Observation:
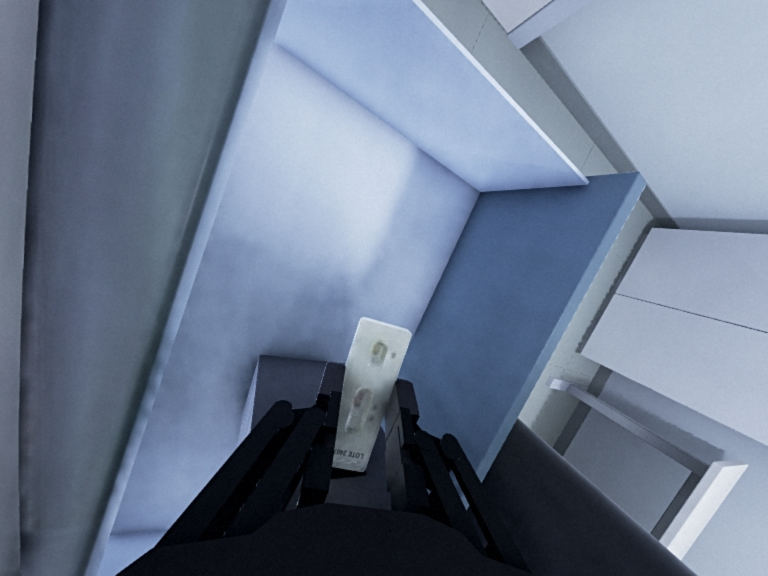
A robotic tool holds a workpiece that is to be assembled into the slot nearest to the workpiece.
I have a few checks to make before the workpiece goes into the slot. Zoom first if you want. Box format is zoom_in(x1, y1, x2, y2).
zoom_in(180, 230, 460, 510)
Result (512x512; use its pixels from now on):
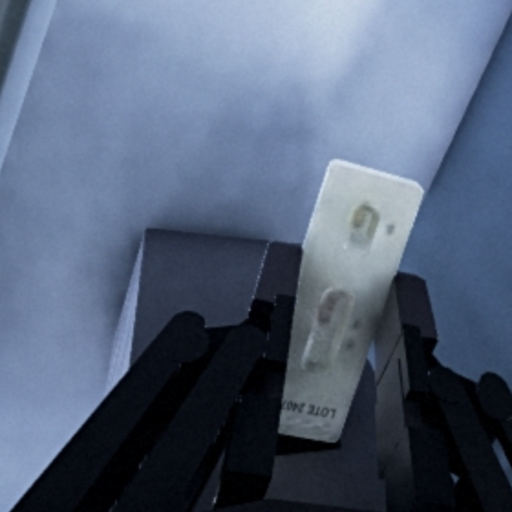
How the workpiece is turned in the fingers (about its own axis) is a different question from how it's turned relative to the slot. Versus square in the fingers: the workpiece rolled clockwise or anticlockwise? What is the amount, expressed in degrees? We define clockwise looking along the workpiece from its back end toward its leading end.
0°
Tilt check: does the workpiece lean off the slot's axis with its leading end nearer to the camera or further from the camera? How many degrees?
Nearer, 4°
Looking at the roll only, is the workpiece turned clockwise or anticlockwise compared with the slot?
Clockwise
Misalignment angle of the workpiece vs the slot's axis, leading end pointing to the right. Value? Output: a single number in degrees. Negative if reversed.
2
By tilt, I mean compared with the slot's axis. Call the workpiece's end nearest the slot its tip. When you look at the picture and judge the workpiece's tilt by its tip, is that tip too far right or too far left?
The tip is too far right.
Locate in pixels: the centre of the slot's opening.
(291, 438)
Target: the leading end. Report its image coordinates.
(293, 428)
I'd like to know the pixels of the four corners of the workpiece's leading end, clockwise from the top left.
(248, 412), (336, 428), (337, 445), (246, 429)
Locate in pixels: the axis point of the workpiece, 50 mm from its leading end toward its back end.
(354, 244)
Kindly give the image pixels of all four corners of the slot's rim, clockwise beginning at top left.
(237, 427), (333, 420), (342, 448), (241, 459)
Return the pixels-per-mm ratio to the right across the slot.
4.0
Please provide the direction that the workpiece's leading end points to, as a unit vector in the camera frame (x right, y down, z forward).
[-0.31, 0.95, 0.10]
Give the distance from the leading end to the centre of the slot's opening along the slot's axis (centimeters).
0.28 cm
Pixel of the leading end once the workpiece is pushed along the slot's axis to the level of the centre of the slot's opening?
(289, 437)
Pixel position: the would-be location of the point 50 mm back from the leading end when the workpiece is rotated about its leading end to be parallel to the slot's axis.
(358, 252)
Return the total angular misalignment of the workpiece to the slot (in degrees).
4°
